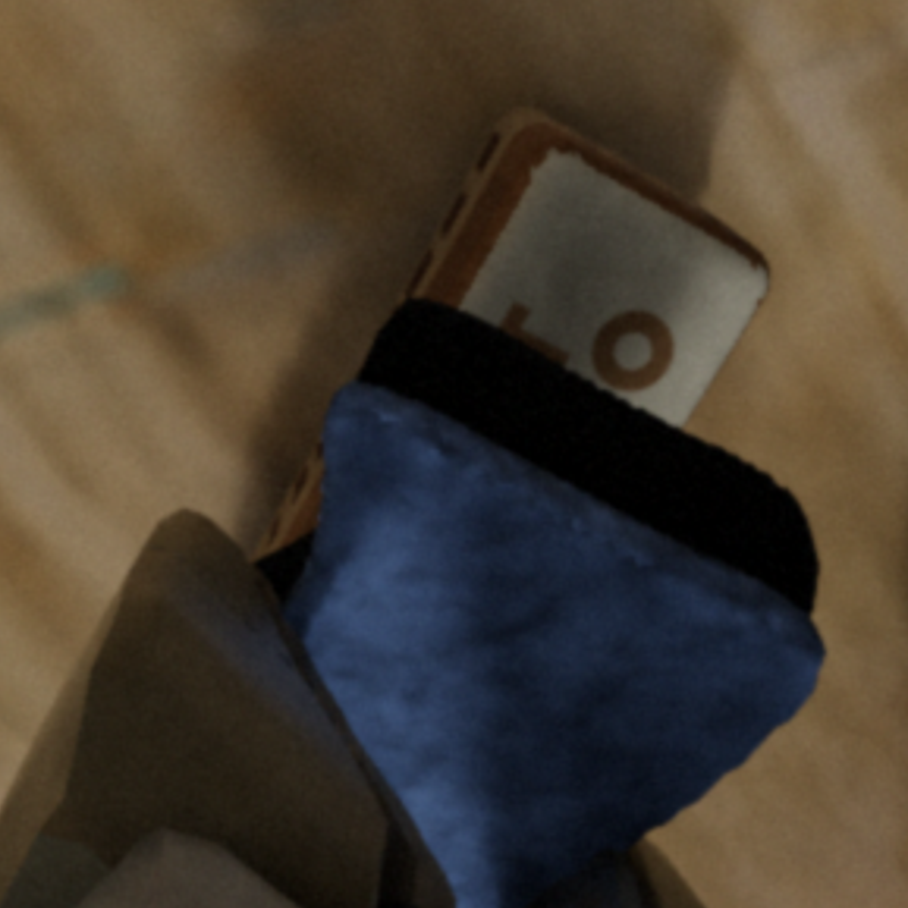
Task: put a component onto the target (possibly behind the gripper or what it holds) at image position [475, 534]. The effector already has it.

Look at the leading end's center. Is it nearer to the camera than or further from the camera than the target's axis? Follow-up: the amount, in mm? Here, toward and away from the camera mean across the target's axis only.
6 mm nearer

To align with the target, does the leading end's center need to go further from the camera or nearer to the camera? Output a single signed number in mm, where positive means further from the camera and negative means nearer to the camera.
+6

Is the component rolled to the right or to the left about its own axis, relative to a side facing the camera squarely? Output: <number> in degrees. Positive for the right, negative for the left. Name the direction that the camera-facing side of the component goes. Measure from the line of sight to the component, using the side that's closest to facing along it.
+11
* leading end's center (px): [444, 618]
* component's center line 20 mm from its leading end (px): [416, 686]
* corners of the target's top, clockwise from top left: [555, 155], [772, 280], [406, 823], [209, 743]
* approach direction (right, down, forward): [-0.01, -0.28, 0.96]
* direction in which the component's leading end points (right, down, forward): [0.26, -0.33, 0.91]
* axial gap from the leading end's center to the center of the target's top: 40 mm
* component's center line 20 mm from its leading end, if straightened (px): [452, 683]
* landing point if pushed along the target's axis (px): [431, 513]
